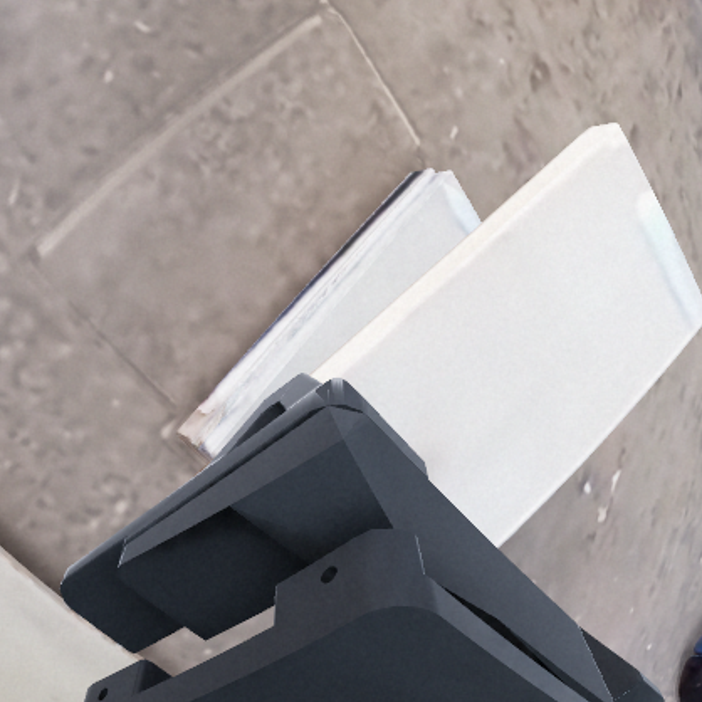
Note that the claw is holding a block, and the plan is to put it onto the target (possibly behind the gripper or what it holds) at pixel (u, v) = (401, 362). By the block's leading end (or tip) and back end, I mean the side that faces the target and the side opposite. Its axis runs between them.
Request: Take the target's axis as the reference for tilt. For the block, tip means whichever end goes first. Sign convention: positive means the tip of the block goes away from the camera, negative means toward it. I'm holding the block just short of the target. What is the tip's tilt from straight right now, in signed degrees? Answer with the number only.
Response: 21
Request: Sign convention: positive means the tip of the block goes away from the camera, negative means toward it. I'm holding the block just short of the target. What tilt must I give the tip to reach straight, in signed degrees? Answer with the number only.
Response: -21
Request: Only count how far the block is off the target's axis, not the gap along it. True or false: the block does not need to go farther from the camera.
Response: False
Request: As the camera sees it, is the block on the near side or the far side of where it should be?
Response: the near side
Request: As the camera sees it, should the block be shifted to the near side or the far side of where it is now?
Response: the far side
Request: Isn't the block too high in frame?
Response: No
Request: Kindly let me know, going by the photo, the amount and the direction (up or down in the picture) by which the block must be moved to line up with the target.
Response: Up, 4.0 mm
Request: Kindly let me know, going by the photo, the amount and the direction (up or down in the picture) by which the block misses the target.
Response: Down, 4.0 mm
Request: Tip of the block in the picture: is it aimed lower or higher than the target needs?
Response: higher
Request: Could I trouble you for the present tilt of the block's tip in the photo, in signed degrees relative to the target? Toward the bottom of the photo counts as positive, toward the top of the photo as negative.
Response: -10°
